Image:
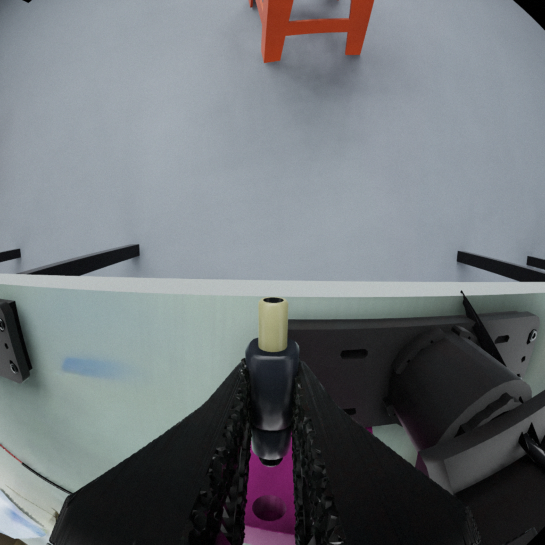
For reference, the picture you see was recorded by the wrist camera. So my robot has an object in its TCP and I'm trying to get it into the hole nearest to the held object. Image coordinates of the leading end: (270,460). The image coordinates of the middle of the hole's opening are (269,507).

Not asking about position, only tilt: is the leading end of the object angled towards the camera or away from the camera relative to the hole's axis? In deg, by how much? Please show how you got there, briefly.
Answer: Leading end at (270,460)
50 mm back along its center line: (272,353)
If it were straight, that would be at (274,355)
The difference has a component of 2.2 px away from the camera
At about 1.5 px/mm, that's 2.2 / 1.5 = 1.5 mm
Its rear end leans asin(1.5 / 50) = 2° that way, so its leading end points towards the camera
=> Towards, 2 degrees
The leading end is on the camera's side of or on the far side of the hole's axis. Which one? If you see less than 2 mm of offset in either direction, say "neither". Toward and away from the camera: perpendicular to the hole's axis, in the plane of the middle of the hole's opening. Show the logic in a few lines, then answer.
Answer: Leading end at (270,460), hole at (269,507)
Gap along the axis ≈ 35.0 mm
Pushed straight in, it lands at (269,502)
Its miss has a component of 4.9 px away from the camera
Scale that way ≈ 1.62 px/mm
Offset = 4.9 / 1.62 = 3.0 mm
=> Far side
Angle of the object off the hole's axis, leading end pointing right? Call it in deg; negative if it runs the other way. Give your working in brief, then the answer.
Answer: Leading end at (270,460)
50 mm back along its center line: (272,353)
If it were straight, that would be at (274,355)
The difference has a component of 2.1 px left
At about 3.21 px/mm, that's 2.1 / 3.21 = 0.7 mm
Its rear end leans asin(0.7 / 50) = 1° that way, so its leading end points right
=> 1
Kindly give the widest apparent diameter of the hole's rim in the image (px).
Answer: 34 px
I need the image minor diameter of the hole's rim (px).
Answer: 26 px
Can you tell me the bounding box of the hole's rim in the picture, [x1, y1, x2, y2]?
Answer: [252, 494, 286, 521]
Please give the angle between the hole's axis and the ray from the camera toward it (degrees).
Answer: 30 degrees
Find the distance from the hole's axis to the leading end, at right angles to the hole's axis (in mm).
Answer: 3.0 mm
